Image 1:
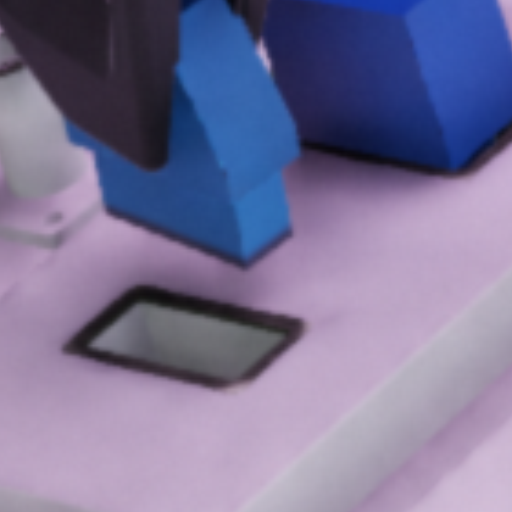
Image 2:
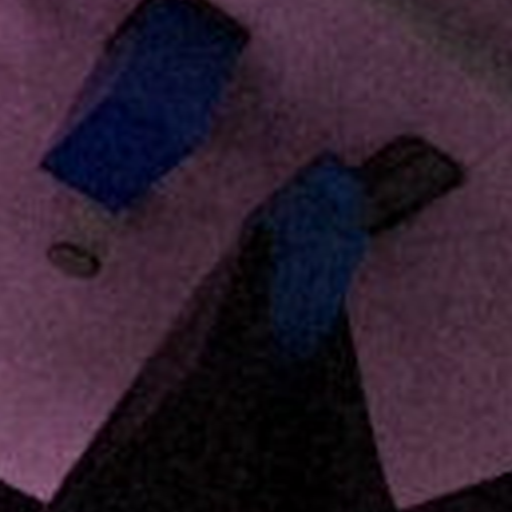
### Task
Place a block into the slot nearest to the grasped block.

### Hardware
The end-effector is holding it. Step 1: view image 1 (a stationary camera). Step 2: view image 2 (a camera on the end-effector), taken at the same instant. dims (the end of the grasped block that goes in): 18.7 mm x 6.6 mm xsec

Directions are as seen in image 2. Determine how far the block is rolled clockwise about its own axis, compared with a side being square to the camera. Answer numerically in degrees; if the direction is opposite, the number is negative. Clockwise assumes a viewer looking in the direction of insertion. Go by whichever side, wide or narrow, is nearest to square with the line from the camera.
28

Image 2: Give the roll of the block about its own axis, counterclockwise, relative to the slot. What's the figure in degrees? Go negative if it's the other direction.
-2

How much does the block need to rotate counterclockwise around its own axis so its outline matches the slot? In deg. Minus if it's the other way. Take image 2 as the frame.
2

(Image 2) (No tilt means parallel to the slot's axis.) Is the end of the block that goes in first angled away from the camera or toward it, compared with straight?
away

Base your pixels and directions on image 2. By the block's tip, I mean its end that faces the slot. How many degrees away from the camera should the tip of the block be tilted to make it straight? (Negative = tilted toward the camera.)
-8°
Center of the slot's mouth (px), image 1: (185,337)
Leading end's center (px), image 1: (198,224)
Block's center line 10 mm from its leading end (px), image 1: (181,137)
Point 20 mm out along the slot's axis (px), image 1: (121,160)
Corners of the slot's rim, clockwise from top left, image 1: (78,345), (136,294), (293,330), (234,382)
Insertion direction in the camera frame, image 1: [0.32, 0.82, 0.47]
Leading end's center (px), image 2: (303,196)
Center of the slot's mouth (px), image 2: (389,188)
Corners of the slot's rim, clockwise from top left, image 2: (323,201), (411,140), (460,173), (370,231)
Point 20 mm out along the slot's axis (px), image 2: (360,316)
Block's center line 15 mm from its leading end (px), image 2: (279,283)
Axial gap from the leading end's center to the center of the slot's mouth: 5.2 mm
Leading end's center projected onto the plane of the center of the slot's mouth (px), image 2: (312,165)
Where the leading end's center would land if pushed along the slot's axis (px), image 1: (214,269)
